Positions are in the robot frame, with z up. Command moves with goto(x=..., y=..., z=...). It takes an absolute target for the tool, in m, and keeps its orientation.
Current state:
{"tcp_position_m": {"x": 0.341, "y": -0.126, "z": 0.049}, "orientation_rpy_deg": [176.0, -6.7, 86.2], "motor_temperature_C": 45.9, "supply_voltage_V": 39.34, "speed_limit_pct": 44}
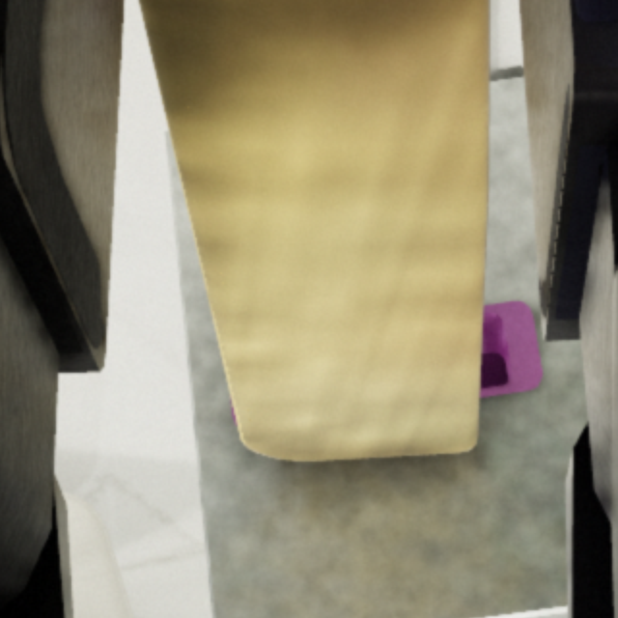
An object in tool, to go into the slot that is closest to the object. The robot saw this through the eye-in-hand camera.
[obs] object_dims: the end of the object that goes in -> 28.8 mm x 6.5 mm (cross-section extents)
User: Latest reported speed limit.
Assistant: 44%

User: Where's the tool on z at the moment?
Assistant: 0.049 m

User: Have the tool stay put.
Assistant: goto(x=0.341, y=-0.126, z=0.049)
